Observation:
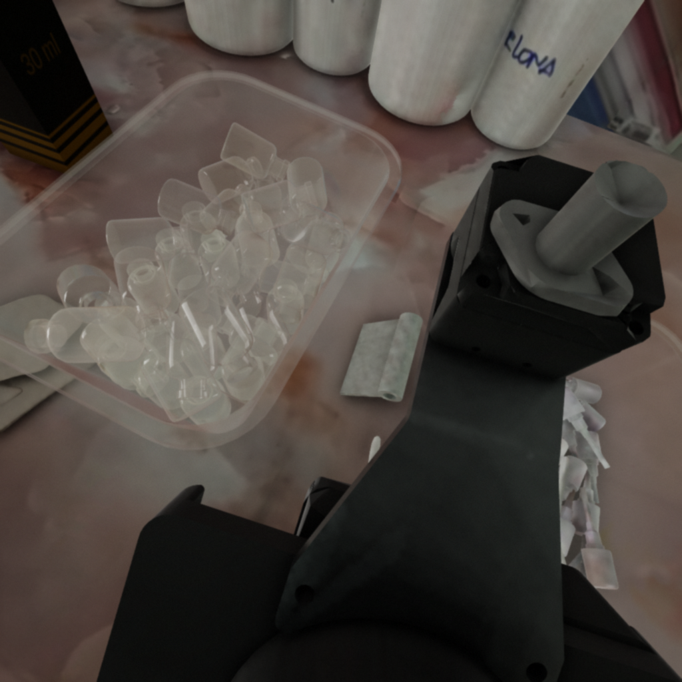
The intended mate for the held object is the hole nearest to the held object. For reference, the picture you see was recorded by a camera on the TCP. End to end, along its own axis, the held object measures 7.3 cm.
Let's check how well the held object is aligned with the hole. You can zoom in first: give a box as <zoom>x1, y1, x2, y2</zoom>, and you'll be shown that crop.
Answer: <zoom>330, 360, 440, 470</zoom>
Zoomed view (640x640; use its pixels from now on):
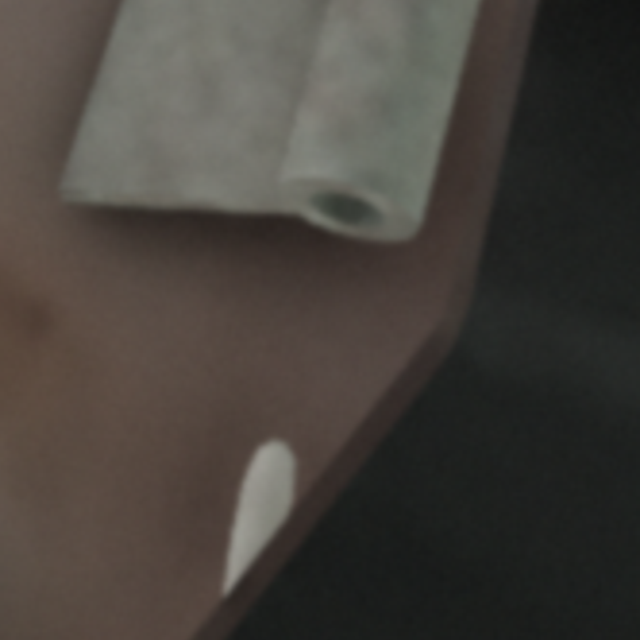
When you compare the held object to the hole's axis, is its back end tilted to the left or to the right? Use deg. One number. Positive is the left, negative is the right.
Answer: -2
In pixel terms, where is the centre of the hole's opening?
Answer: (347, 209)
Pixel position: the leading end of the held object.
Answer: (279, 443)
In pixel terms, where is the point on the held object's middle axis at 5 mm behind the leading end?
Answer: (264, 502)
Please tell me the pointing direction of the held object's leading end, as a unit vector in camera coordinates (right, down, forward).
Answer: [0.28, -0.86, 0.42]
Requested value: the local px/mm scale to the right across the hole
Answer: 11.6
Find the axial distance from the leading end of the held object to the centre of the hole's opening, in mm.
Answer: 21.4
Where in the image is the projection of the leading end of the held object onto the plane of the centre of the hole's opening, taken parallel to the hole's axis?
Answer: (344, 208)
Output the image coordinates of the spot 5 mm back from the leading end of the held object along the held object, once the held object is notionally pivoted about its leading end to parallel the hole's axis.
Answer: (263, 501)
